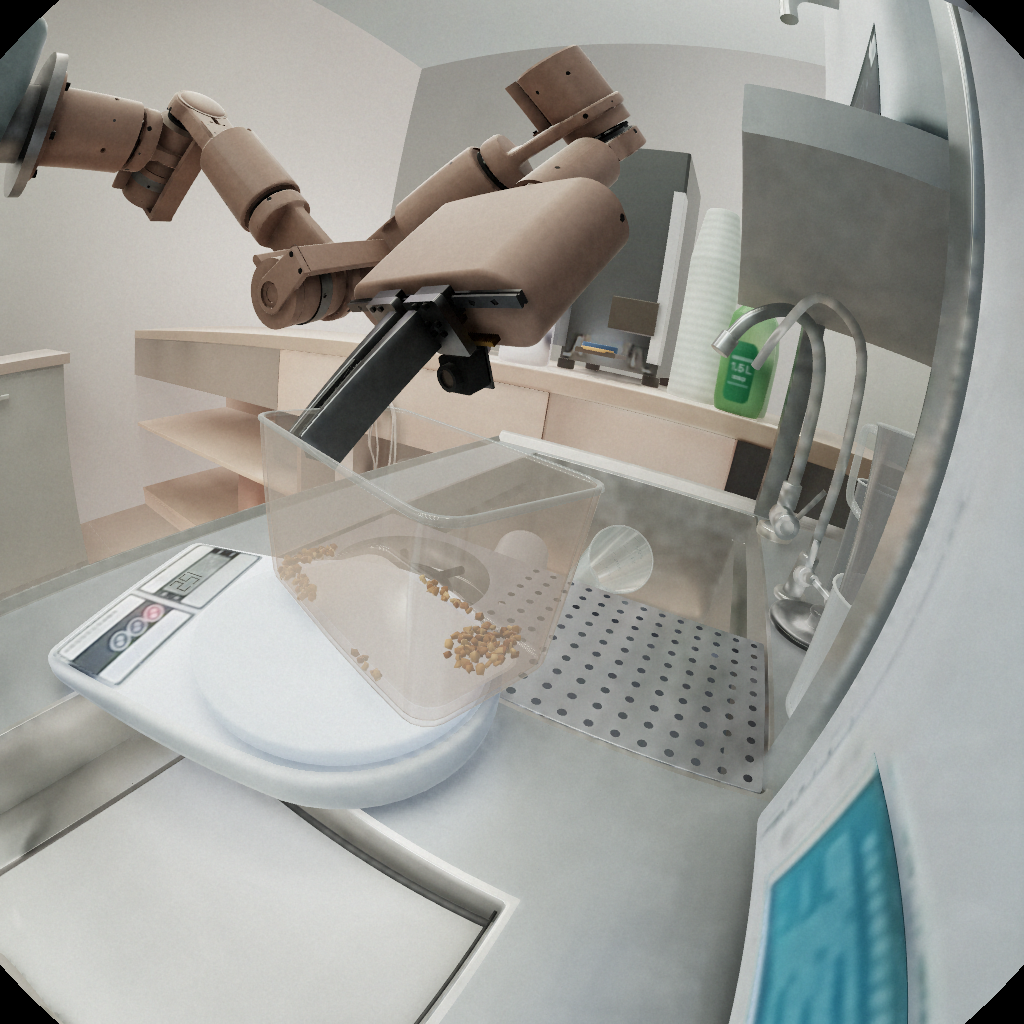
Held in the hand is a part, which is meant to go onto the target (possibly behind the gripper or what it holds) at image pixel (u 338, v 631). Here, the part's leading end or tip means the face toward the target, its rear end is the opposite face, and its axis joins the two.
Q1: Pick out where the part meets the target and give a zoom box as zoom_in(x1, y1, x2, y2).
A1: zoom_in(40, 300, 670, 930)
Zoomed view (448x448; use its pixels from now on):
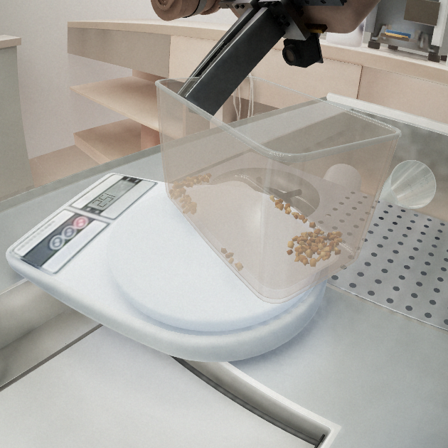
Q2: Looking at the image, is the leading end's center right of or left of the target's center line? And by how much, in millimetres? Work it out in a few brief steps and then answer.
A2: Leading end at (250, 224), target at (212, 235)
Gap along the axis ≈ 10.2 mm
Pushed straight on, it lands at (250, 237)
Its miss has a component of 38.5 px right
Scale that way ≈ 1.52 px/mm
Offset = 38.5 / 1.52 = 25.3 mm
Final answer: right, 25.3 mm
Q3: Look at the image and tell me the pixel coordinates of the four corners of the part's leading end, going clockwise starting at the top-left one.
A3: (162, 191), (241, 173), (363, 258), (270, 312)
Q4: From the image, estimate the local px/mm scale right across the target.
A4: 1.5
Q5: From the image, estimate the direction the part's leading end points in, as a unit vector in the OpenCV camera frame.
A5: [-0.16, 0.92, 0.35]
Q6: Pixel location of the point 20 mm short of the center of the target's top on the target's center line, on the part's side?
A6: (211, 209)
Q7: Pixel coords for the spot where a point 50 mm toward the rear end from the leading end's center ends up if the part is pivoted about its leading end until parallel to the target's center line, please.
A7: (254, 152)
